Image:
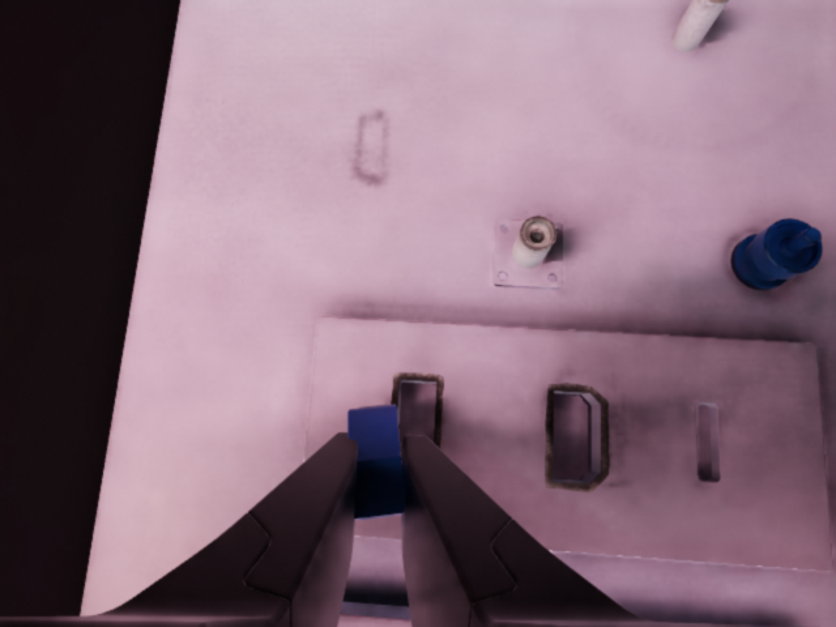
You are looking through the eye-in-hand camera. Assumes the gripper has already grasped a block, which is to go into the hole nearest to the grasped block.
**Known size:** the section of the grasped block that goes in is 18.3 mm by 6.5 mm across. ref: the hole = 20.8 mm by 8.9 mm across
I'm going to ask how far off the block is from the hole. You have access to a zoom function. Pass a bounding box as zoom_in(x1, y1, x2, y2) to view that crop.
zoom_in(260, 290, 520, 550)
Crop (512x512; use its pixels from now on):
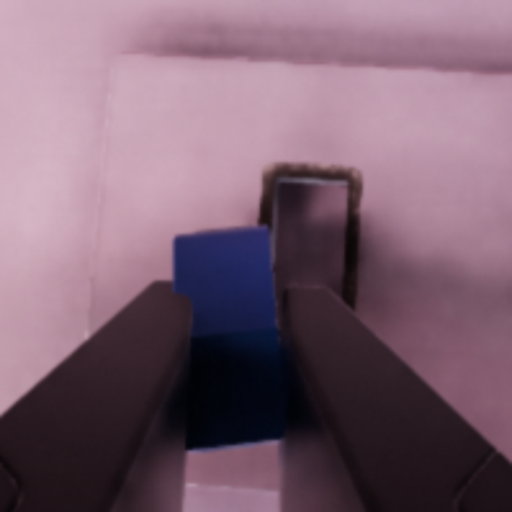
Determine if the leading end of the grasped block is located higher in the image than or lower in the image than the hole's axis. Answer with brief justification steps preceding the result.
Leading end at [231, 311], hole at [306, 266]
Gap along the axis ≈ 8.3 mm
Pushed straight in, it lands at [239, 309]
Its miss has a component of 42.5 px toward the bottom of the picture
Scale that way ≈ 8.8 px/mm
Offset = 42.5 / 8.8 = 4.8 mm
=> lower
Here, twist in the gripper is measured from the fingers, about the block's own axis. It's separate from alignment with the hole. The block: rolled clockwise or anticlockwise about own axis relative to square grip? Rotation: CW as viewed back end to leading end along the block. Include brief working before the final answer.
Across its leading end, its midline runs from [201, 314] to [261, 308]
Square in the fingers, that would run from [201, 310] to [261, 312]
So it's rolled about 8° anticlockwise
=> anticlockwise
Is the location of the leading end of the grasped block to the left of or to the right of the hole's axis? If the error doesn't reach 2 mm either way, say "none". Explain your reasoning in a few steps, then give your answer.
Leading end at [231, 311], hole at [306, 266]
Gap along the axis ≈ 8.3 mm
Pushed straight in, it lands at [239, 309]
Its miss has a component of 66.9 px to the left
Scale that way ≈ 8.59 px/mm
Offset = 66.9 / 8.59 = 7.8 mm
=> left
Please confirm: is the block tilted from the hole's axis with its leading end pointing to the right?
no
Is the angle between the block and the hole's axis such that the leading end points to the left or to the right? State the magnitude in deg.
left, 6 degrees
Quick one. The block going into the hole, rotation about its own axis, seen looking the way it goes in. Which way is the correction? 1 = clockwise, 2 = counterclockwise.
1
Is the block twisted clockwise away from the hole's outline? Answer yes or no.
No
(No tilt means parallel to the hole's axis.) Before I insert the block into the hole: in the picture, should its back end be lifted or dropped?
Lifted
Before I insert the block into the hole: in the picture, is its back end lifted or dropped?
Dropped
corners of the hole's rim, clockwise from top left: [274, 175], [349, 179], [339, 361], [261, 356]
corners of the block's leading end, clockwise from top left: [193, 231], [253, 224], [269, 391], [210, 398]
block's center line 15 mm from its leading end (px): [231, 350]
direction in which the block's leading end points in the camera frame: [-0.07, -0.02, 1.00]
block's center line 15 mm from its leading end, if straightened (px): [215, 315]
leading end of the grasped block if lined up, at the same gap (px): [303, 266]
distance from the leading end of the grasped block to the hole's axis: 9.2 mm
